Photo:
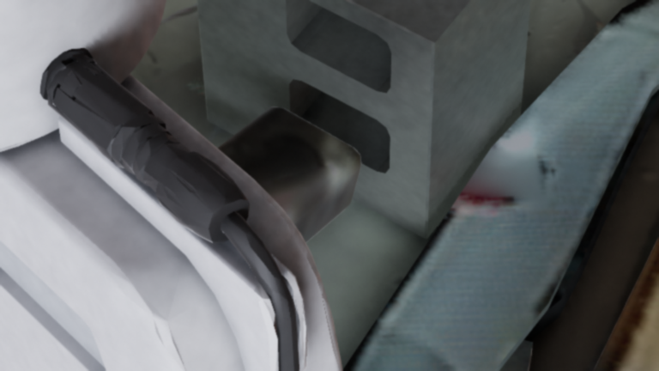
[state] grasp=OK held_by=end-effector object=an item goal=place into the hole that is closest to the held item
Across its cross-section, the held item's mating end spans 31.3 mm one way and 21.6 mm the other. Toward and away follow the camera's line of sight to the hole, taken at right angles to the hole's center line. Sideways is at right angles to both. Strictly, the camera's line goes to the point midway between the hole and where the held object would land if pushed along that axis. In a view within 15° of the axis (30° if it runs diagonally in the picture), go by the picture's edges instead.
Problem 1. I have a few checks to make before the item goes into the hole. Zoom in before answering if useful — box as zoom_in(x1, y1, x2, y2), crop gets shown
zoom_in(150, 60, 400, 310)
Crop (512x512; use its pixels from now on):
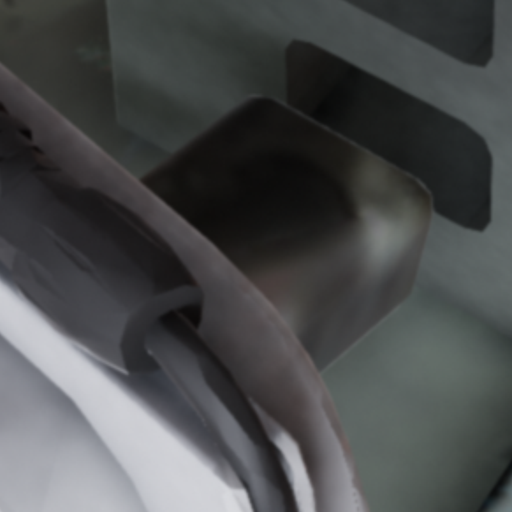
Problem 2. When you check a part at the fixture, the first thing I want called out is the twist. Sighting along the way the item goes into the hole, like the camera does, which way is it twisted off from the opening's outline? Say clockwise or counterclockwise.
clockwise
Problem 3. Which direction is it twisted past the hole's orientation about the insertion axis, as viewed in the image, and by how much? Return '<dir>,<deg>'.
clockwise,3
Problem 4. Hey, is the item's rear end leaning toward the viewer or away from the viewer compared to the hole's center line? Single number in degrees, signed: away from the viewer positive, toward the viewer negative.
-16
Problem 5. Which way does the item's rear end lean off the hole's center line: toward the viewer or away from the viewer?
Toward
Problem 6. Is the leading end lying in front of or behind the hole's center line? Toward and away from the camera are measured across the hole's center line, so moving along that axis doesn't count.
In front
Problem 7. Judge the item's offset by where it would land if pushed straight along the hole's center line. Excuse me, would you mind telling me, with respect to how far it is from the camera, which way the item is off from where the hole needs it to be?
Too near the camera
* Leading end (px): [334, 192]
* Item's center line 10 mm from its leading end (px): [292, 228]
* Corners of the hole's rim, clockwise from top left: [283, 27], [492, 137], [490, 242], [288, 133]
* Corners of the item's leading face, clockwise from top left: [254, 78], [445, 186], [413, 305], [227, 197]
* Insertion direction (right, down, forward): [0.56, -0.67, 0.48]
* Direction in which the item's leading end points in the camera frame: [0.53, -0.48, 0.70]
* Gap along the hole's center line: 12.9 mm
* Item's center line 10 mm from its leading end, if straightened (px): [290, 243]
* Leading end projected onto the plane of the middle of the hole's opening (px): [389, 126]
